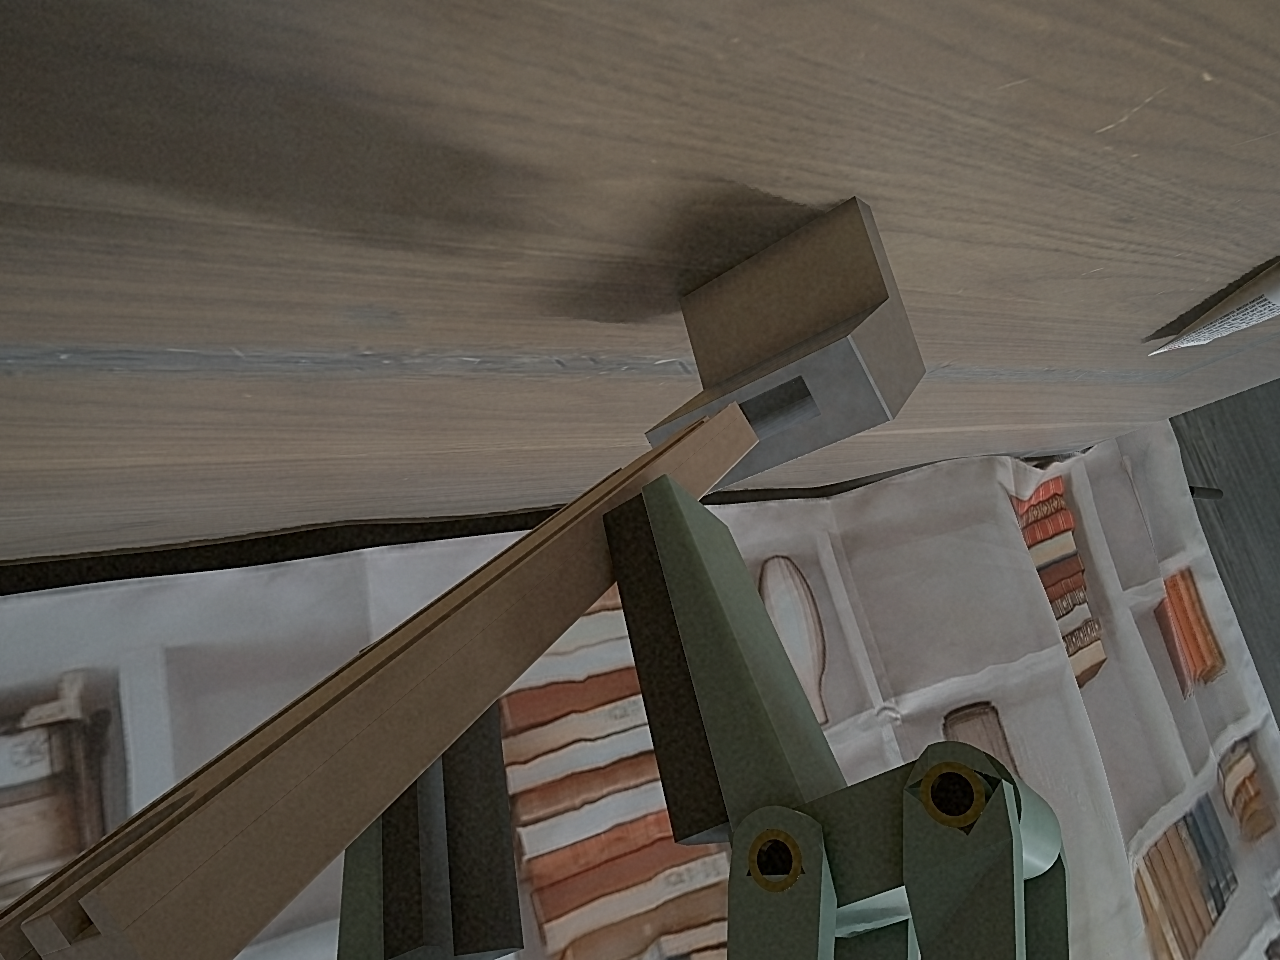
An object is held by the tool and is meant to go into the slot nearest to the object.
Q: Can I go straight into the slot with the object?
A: No. Swing the object's back end 4° left and 5° down in the image, pivoting on its leading end. Turn it 4° clockwise, as seen from its back end. Shift the object 4.3 mm right and 1.9 mm down in the image. Then slide it straight in.
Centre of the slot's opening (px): (749, 422)
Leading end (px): (705, 438)
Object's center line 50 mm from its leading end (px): (623, 505)
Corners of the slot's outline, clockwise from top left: (683, 430), (800, 375), (821, 414), (703, 465)
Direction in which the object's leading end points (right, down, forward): [0.41, -0.32, 0.86]
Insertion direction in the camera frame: [0.47, -0.38, 0.80]
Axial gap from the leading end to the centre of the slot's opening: 20.0 mm
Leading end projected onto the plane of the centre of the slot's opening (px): (734, 413)
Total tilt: 6°
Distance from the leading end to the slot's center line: 4.8 mm
